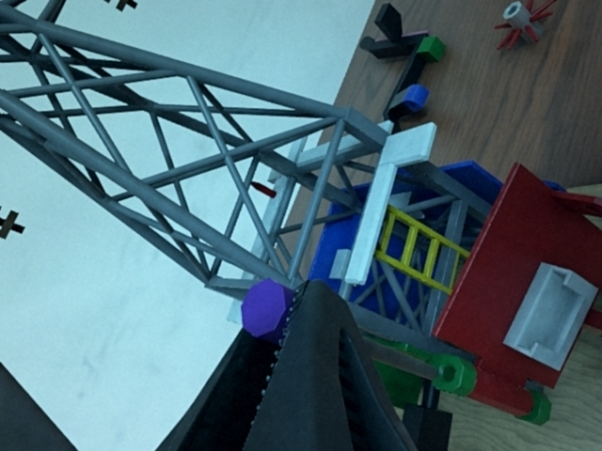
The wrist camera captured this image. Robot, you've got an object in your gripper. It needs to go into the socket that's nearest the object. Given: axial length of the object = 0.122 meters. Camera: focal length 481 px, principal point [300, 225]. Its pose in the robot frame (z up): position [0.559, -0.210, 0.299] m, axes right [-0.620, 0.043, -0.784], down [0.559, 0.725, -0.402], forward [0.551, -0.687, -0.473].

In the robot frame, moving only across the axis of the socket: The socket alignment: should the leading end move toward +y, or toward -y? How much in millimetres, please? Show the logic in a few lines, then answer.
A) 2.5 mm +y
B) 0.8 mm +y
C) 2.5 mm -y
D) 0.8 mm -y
Move toward the bottom of the picture ≈ -2.5 mm, along [0.64, 0.77, 0.00]
Move further from the camera ≈ -1.8 mm, along [0.77, -0.64, 0.00]
y: -2.5 × 0.77 + -1.8 × -0.64 = -0.8 mm
=> D
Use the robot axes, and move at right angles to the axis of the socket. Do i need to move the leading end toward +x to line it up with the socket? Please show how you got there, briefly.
Move toward the bottom of the picture ≈ -2.5 mm, along [0.64, 0.77, 0.00]
Move further from the camera ≈ -1.8 mm, along [0.77, -0.64, 0.00]
x: -2.5 × 0.64 + -1.8 × 0.77 = -3.0 mm
=> no
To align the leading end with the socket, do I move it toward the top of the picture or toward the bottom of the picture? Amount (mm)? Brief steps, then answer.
Leading end at [436, 374], socket at [447, 372]
Gap along the axis ≈ 3.9 mm
Pushed straight in, it lands at [442, 376]
Its miss has a component of 5.7 px toward the bottom of the picture
Scale that way ≈ 2.26 px/mm
Offset = 5.7 / 2.26 = 2.5 mm
=> up, 2.5 mm
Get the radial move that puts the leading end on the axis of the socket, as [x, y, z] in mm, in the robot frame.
[-3.0, -0.8, 0.0]
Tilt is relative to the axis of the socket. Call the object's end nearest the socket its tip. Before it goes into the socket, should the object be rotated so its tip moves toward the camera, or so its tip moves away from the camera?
It should be rotated so its tip moves toward the camera.
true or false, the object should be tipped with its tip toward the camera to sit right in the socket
true
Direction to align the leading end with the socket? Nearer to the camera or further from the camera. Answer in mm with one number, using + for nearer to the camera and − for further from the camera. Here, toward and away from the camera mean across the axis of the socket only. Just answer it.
1.8
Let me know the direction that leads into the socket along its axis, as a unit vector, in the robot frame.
[0.00, 0.00, -1.00]
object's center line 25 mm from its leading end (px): [413, 365]
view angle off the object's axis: 22°
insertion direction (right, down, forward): [0.78, 0.40, 0.47]
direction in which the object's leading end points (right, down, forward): [0.58, 0.37, 0.72]
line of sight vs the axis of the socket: 40°
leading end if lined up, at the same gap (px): [441, 370]
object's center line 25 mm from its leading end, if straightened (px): [398, 359]
